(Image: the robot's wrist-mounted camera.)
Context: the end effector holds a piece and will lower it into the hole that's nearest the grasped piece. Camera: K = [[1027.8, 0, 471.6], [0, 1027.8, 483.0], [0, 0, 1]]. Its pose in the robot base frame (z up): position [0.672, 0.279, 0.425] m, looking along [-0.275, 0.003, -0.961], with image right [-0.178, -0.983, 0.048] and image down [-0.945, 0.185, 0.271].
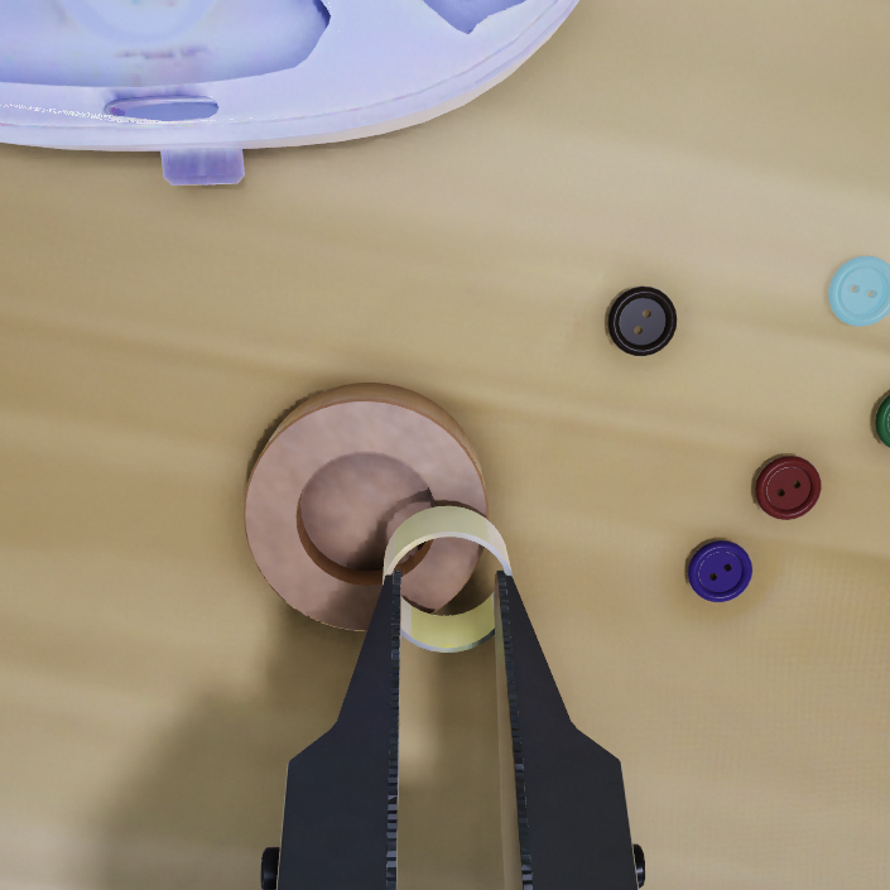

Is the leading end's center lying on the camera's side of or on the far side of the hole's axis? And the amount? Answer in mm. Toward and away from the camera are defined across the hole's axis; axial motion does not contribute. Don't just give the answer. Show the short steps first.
Leading end at x=446, y=564, hole at x=366, y=519
Gap along the axis ≈ 3.4 mm
Pushed straight in, it lands at x=445, y=556
Its miss has a component of 34.1 px away from the camera
Scale that way ≈ 5.94 px/mm
Offset = 34.1 / 5.94 = 5.7 mm
So: far side, 5.7 mm
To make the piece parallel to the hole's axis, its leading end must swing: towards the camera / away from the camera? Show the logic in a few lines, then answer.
Leading end at x=446, y=564
10 mm back along its center line: x=448, y=590
If it were straight, that would be at x=447, y=587
The difference has a component of 3.3 px away from the camera
At about 6.31 px/mm, that's 3.3 / 6.31 = 0.5 mm
Its back end leans asin(0.5 / 10) = 3° that way, so its leading end points towards the camera
So: away
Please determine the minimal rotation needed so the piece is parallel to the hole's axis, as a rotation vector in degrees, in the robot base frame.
[0, 3, 0]
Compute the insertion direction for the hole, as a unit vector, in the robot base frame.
[0.00, 0.00, -1.00]
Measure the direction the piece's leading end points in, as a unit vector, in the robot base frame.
[0.05, 0.00, -1.00]
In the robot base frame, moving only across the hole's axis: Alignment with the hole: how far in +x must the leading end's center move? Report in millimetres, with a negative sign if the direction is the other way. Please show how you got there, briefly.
Move right ≈ -12.8 mm, along [-0.23, -0.97, 0.00]
Move away from the camera ≈ -5.7 mm, along [-0.97, 0.23, 0.00]
x: -12.8 × -0.23 + -5.7 × -0.97 = 8.5 mm
So: 8.5
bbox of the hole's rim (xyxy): [296, 451, 436, 585]
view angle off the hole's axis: 18°
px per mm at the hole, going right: 6.3
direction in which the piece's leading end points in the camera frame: [-0.06, -0.32, 0.95]
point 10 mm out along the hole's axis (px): x=363, y=540
